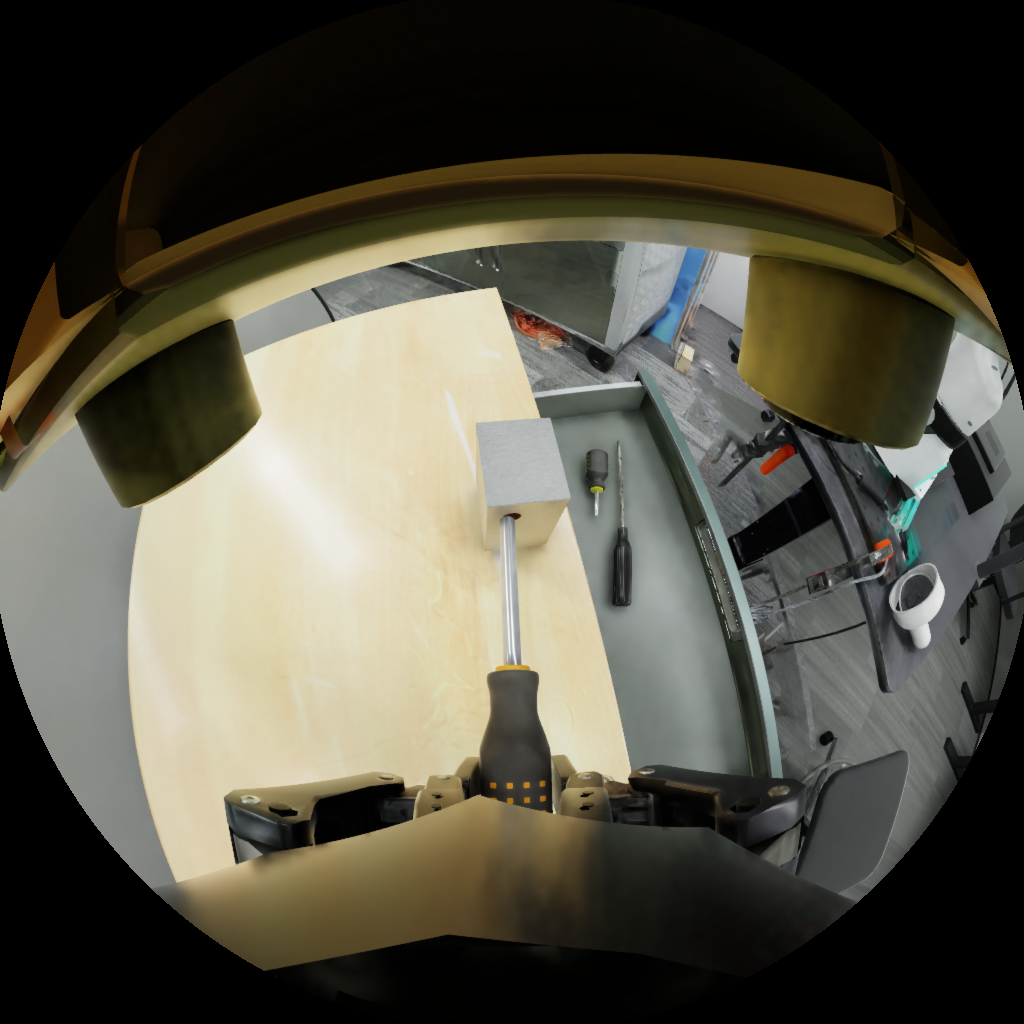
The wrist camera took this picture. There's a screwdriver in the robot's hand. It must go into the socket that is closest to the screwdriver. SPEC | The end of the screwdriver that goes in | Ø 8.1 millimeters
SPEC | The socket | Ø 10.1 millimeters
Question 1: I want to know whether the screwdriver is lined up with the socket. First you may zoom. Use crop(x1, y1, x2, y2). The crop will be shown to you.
crop(460, 500, 560, 600)
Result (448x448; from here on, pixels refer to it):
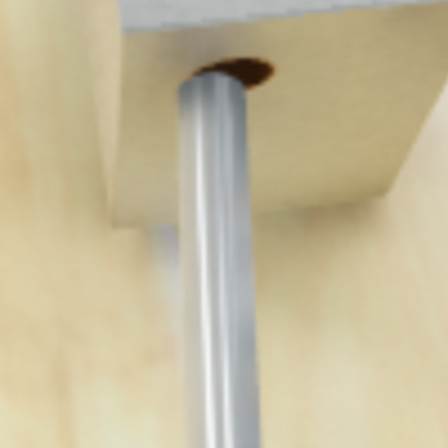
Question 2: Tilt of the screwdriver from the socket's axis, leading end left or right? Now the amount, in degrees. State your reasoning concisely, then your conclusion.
Leading end at [211, 88]
30 mm back along its center line: [218, 330]
If it were straight, that would be at [252, 341]
The difference has a component of 30.4 px left
At about 9.36 px/mm, that's 30.4 / 9.36 = 3.2 mm
Its back end leans asin(3.2 / 30) = 6° that way, so its leading end points right
Final answer: 6 degrees right
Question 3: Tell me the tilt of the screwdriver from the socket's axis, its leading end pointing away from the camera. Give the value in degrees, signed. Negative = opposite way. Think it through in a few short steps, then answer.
If it were straight, the screwdriver would be seen about 68° from end-on
It's seen about 58° from end-on
Its back end leans 68 - 58 = 10° toward the camera, so its leading end points away from the camera
Final answer: 10
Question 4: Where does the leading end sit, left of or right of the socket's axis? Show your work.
Leading end at [211, 88], socket at [231, 76]
Gap along the axis ≈ 2.4 mm
Pushed straight in, it lands at [207, 68]
Its miss has a component of 21.8 px left
Scale that way ≈ 8.62 px/mm
Offset = 21.8 / 8.62 = 2.5 mm
Final answer: left
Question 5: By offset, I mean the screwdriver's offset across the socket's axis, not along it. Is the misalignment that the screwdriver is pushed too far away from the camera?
No
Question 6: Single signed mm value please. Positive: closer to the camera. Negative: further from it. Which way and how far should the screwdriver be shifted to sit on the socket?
-3.5
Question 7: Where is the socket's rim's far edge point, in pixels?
[233, 92]
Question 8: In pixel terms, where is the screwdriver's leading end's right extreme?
[245, 85]
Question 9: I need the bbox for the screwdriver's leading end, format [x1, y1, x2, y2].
[176, 69, 245, 106]
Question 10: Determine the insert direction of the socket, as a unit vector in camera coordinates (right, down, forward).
[-0.15, -0.91, 0.39]
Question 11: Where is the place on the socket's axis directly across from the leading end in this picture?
[234, 95]
